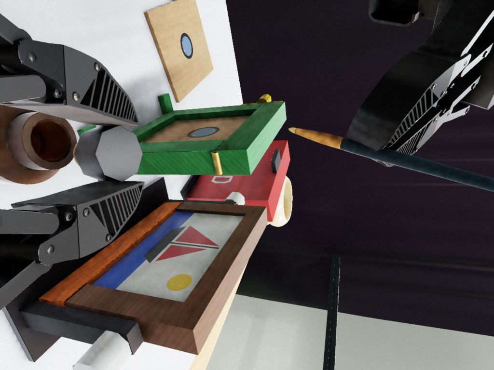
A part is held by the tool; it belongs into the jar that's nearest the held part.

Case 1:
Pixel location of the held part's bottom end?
(88, 154)
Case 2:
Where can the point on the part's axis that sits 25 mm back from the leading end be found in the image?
(116, 153)
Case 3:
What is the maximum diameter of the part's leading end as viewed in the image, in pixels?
33 px
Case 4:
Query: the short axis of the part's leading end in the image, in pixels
30 px
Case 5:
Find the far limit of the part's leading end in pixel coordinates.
(102, 153)
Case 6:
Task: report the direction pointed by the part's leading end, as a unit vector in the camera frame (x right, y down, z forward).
[-0.89, -0.04, 0.46]
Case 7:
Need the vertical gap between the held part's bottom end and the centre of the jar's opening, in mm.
14.2 mm
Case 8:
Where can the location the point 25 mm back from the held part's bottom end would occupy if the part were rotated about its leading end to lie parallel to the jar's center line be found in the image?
(120, 153)
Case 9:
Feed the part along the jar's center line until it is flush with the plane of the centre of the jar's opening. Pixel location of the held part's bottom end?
(71, 154)
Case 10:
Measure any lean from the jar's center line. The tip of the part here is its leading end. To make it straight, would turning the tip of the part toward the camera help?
Yes
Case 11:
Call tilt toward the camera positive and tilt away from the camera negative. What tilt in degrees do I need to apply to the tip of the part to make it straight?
+8°
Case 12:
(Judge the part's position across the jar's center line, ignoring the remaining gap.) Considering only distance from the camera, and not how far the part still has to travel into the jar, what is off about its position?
It is too far from the camera
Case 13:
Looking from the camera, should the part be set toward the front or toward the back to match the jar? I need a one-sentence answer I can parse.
It should be set toward the front.
